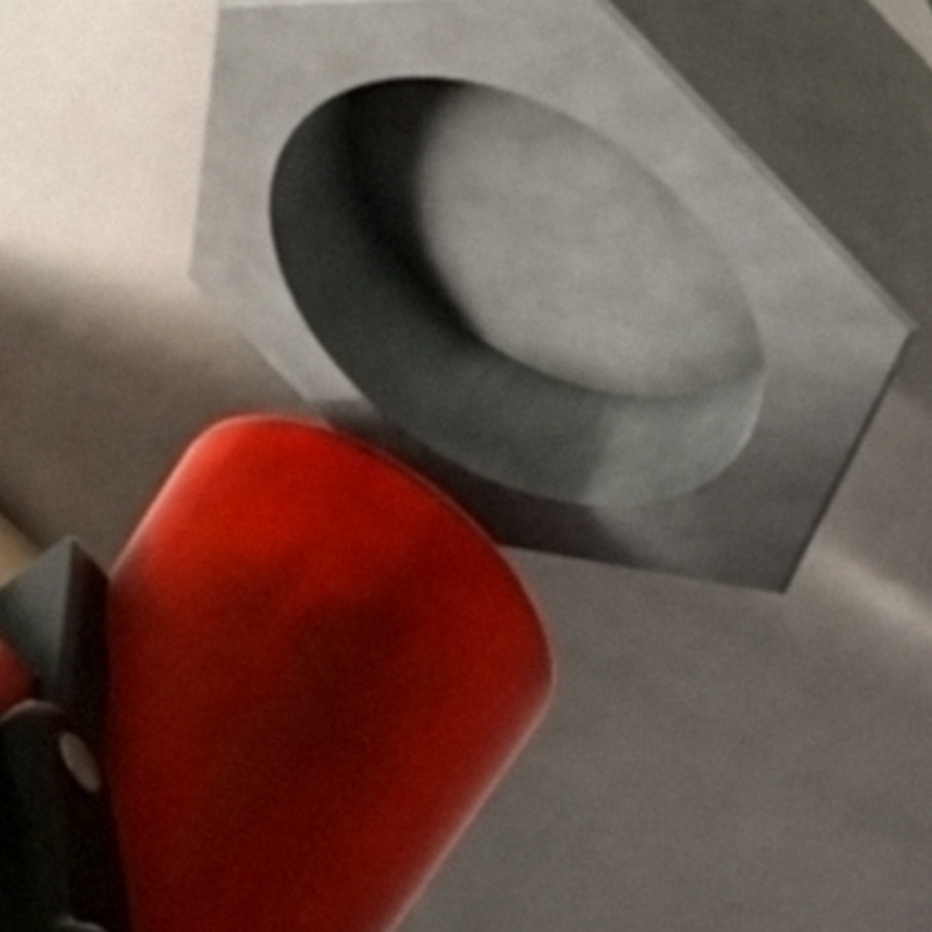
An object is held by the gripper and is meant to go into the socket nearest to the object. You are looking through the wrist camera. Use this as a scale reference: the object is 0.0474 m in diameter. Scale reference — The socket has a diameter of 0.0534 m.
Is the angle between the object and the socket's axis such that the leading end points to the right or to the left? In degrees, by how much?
1 deg right

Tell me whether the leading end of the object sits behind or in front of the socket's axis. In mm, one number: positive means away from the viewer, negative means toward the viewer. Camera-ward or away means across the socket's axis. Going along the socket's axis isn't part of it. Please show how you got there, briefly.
Leading end at [366, 571], socket at [498, 301]
Gap along the axis ≈ 8.4 mm
Pushed straight in, it lands at [400, 517]
Its miss has a component of 233.0 px away from the viewer
Scale that way ≈ 5.69 px/mm
Offset = 233.0 / 5.69 = 40.9 mm
Answer: 40.9

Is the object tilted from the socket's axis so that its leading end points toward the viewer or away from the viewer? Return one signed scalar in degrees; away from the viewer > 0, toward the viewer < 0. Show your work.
If it were straight, the object would be seen about 58° from end-on
It's seen about 61° from end-on
Its tail end leans 61 - 58 = 3° away from the viewer, so its leading end points toward the viewer
Answer: -3

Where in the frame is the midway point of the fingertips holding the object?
[150, 767]

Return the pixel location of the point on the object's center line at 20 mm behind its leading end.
[269, 715]
